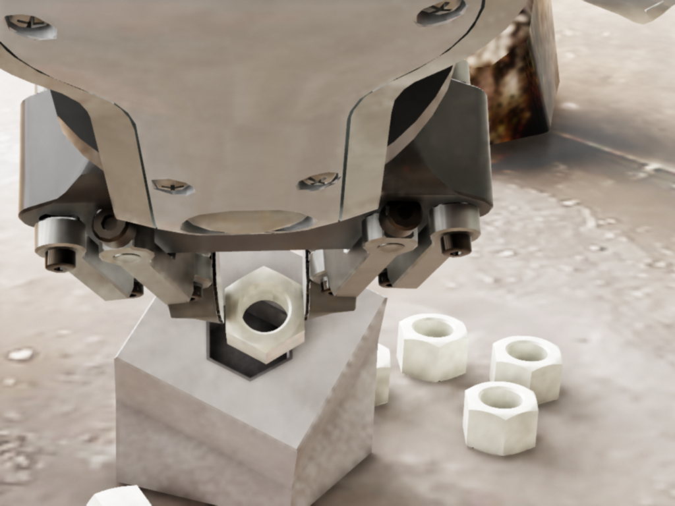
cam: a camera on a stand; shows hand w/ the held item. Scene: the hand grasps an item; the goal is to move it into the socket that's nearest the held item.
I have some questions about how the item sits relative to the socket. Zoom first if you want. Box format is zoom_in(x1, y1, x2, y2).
zoom_in(190, 230, 370, 410)
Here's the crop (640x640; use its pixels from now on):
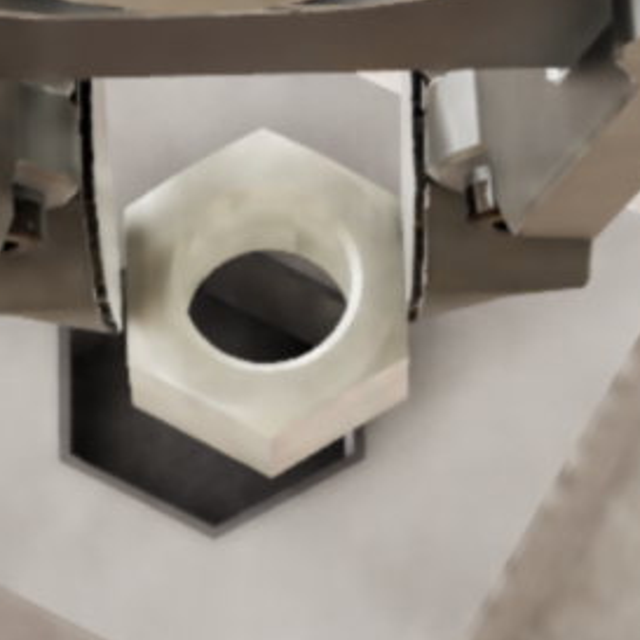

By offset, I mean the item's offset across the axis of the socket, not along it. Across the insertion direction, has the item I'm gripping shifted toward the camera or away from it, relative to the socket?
It has shifted away from the camera.

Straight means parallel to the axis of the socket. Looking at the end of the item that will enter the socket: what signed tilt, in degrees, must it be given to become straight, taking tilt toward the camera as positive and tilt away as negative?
13°

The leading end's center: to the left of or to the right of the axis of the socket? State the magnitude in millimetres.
3.8 mm right

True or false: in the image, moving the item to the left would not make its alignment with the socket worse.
True

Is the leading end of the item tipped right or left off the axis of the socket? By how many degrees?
2° right

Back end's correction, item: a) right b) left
a

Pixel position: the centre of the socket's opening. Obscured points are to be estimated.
[210, 380]

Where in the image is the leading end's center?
[268, 329]

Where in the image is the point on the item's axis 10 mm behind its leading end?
[266, 293]

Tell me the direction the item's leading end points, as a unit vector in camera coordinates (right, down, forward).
[-0.02, 0.29, 0.96]

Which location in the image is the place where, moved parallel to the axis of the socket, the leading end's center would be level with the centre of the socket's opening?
[265, 355]
